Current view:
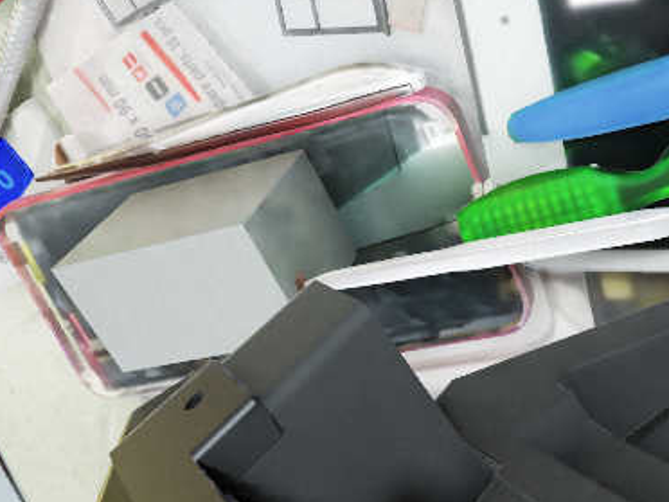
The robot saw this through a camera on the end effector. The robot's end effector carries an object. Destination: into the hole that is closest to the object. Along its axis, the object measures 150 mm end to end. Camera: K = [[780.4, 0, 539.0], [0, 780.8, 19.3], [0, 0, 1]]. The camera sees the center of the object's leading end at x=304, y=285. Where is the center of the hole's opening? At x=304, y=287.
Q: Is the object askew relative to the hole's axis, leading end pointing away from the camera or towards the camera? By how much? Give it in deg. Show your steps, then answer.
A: Leading end at x=304, y=285
50 mm back along its center line: x=460, y=257
If it were straight, that would be at x=480, y=249
The difference has a component of 17.6 px towards the camera
At about 1.88 px/mm, that's 17.6 / 1.88 = 9.4 mm
Its back end leans asin(9.4 / 50) = 11° that way, so its leading end points away from the camera
Answer: 11° away
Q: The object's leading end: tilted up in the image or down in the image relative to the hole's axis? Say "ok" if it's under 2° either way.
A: ok
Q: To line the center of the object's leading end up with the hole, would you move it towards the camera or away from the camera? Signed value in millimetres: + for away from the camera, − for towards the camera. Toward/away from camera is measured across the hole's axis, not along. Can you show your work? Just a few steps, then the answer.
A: Leading end at x=304, y=285, hole at x=304, y=287
Gap along the axis ≈ 2.1 mm
Pushed straight in, it lands at x=297, y=287
Its miss has a component of 6.8 px towards the camera
Scale that way ≈ 2.48 px/mm
Offset = 6.8 / 2.48 = 2.7 mm
Answer: 2.7
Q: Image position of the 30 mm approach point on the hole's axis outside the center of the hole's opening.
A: x=405, y=266
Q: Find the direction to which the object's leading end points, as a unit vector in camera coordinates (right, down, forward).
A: [-0.84, 0.28, 0.46]
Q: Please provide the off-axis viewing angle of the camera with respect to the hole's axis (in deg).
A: 53
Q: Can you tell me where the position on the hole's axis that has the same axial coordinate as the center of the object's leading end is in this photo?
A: x=311, y=286
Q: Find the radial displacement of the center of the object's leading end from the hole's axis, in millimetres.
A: 2.8
